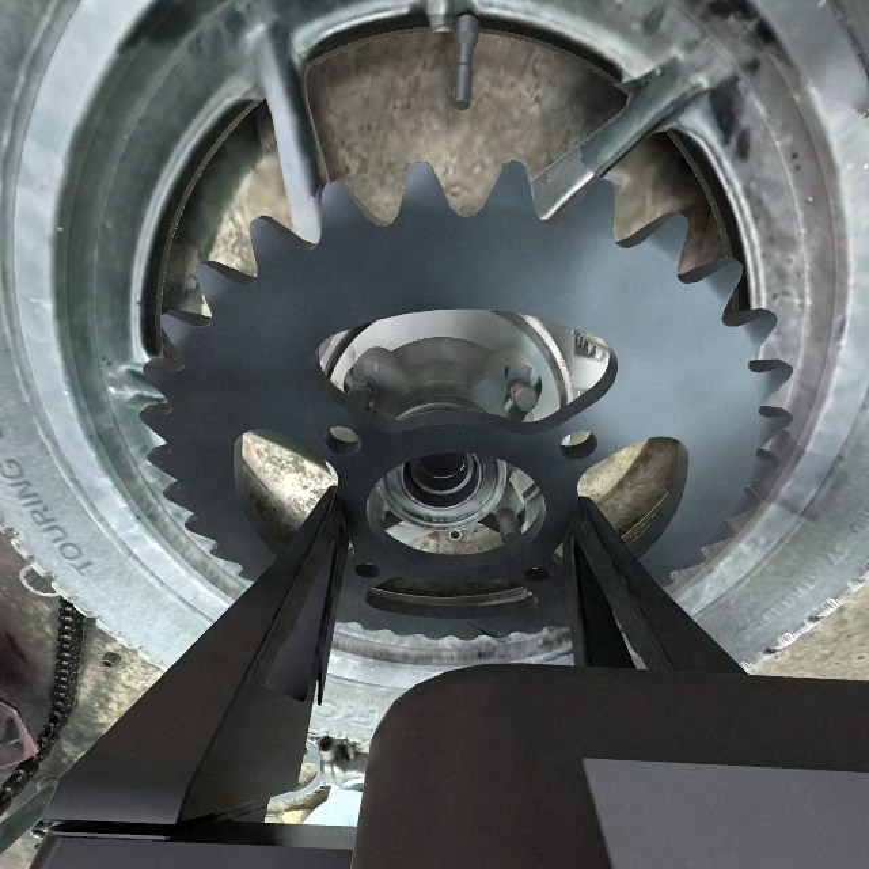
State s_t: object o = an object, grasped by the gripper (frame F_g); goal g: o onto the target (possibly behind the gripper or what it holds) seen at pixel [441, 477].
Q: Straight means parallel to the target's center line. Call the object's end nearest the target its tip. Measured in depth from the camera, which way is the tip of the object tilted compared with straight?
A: Toward the camera
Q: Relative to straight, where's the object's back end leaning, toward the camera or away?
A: It's leaning away from the camera.
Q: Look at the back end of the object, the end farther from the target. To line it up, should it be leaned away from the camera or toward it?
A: Toward it
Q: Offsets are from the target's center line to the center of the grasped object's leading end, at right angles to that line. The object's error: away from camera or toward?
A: Toward the camera.
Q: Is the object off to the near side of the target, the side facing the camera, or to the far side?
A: near
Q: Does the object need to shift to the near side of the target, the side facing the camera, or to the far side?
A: far
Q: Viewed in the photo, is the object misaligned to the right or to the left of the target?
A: Right
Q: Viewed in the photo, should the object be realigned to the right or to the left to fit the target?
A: Left
